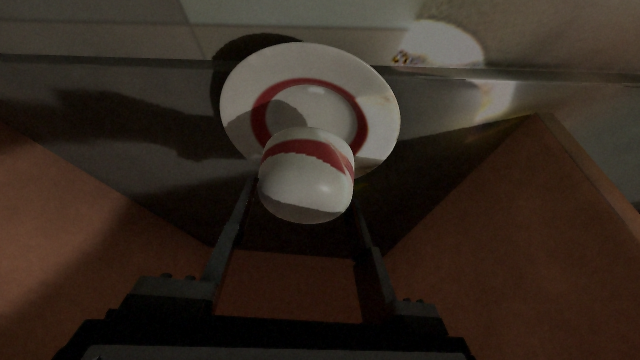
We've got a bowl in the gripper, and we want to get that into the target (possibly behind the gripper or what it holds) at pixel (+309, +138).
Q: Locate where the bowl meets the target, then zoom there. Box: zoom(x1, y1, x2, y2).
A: zoom(210, 0, 560, 350)
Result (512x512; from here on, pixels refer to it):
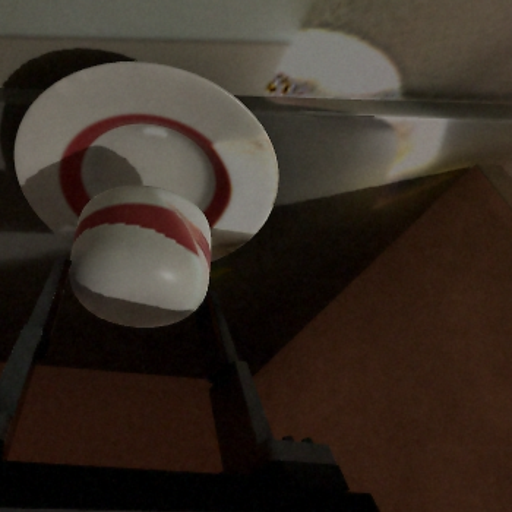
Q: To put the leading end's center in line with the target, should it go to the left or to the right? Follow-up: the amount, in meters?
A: left, 0.003 m
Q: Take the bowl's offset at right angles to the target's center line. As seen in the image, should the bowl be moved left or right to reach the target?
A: Left
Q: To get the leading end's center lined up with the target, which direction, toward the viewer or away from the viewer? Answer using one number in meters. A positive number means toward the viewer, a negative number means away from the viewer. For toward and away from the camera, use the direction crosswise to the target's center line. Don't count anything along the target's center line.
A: -0.007
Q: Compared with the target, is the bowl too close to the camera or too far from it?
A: Too close
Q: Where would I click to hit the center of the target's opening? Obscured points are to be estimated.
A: (145, 202)
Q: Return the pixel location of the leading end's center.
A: (144, 234)
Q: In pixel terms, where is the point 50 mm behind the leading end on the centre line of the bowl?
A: (135, 311)
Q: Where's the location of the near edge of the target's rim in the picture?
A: (162, 81)
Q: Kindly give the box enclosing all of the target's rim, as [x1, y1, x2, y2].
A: [25, 79, 267, 266]
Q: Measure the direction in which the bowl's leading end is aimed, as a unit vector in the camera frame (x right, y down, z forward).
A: [0.06, -0.83, 0.56]
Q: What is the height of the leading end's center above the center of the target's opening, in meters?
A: 0.033 m
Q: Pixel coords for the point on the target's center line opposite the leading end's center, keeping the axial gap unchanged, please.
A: (139, 241)
